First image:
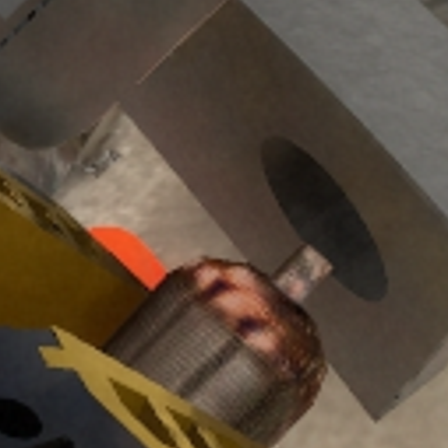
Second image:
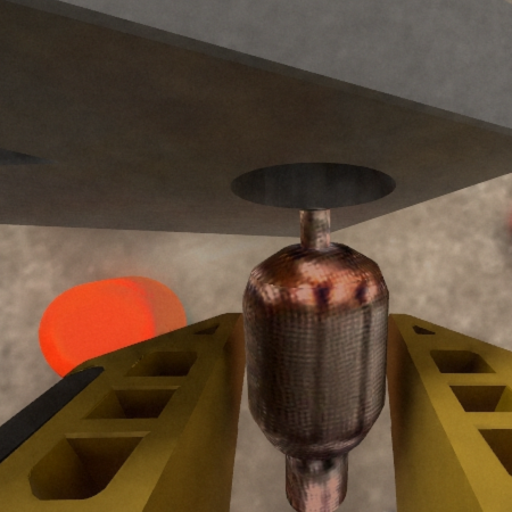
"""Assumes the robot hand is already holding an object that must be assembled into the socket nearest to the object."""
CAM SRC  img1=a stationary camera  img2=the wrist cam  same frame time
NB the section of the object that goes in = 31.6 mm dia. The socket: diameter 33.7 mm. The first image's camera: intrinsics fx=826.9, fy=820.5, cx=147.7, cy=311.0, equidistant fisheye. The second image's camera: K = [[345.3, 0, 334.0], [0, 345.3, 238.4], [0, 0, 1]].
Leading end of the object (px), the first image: (318, 253)
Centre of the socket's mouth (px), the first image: (321, 220)
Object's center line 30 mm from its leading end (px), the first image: (202, 377)
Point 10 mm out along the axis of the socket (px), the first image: (274, 253)
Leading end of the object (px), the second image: (315, 208)
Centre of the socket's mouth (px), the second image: (314, 191)
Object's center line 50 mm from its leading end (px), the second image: (316, 401)
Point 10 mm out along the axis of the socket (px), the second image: (315, 238)
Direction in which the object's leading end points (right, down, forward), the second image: [0.01, -0.98, -0.21]
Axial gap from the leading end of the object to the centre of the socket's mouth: 2.3 mm
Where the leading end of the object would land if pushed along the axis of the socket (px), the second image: (314, 199)
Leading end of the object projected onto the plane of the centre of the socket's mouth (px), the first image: (329, 246)
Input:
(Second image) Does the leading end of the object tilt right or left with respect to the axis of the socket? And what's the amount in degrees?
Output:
Right, 1°
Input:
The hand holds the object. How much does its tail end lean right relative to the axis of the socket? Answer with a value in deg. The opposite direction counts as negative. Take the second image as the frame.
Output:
-1
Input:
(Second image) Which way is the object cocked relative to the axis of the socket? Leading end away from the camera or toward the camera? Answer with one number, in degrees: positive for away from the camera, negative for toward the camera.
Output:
-20
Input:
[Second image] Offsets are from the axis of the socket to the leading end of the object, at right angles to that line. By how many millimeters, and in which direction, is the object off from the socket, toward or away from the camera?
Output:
6.7 mm away from the camera
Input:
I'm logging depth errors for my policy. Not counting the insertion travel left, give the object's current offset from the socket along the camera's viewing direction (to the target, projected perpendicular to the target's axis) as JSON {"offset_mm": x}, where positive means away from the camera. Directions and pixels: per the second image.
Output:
{"offset_mm": 6.7}
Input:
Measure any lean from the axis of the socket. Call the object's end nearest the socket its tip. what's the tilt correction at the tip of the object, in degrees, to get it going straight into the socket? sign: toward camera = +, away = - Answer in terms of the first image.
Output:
-16°
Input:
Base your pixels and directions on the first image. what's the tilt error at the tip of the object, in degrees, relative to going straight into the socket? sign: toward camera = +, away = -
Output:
+16°
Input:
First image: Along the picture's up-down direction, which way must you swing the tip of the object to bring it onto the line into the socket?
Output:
Downward
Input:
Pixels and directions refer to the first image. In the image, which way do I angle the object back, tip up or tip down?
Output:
Tip down
